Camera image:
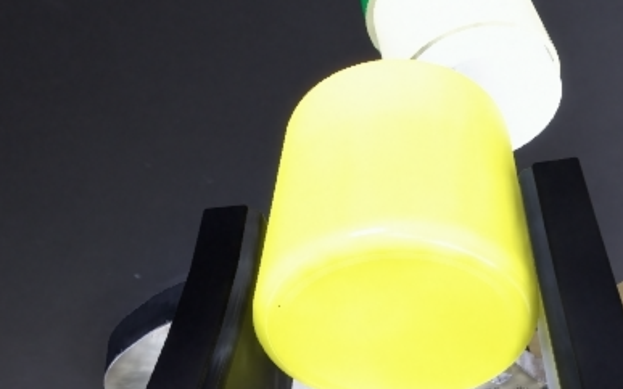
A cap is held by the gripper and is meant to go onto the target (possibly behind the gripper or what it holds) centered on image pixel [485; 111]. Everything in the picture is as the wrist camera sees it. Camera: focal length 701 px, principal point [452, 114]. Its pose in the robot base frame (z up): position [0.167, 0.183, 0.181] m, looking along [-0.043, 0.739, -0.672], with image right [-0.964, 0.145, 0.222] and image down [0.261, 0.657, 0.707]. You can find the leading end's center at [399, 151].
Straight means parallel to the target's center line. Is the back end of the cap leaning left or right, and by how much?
Left, 8°
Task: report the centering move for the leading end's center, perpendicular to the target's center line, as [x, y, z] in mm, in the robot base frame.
[-13.9, 5.6, 0.0]
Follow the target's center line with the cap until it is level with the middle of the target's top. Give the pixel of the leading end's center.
[389, 111]
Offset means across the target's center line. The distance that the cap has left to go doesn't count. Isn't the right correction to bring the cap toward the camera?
No
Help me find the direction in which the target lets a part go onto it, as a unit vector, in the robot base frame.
[0.00, 0.00, -1.00]
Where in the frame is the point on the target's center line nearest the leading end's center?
[499, 150]
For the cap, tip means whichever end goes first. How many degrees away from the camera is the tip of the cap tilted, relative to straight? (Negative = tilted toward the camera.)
10°
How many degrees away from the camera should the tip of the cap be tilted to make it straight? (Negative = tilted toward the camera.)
-10°
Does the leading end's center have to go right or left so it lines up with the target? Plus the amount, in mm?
13.7 mm right
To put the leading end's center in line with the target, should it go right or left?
Right
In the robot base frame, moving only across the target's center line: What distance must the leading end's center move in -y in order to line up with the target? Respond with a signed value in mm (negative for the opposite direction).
-5.6
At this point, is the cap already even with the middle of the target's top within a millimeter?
No
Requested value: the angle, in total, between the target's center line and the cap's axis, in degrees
13
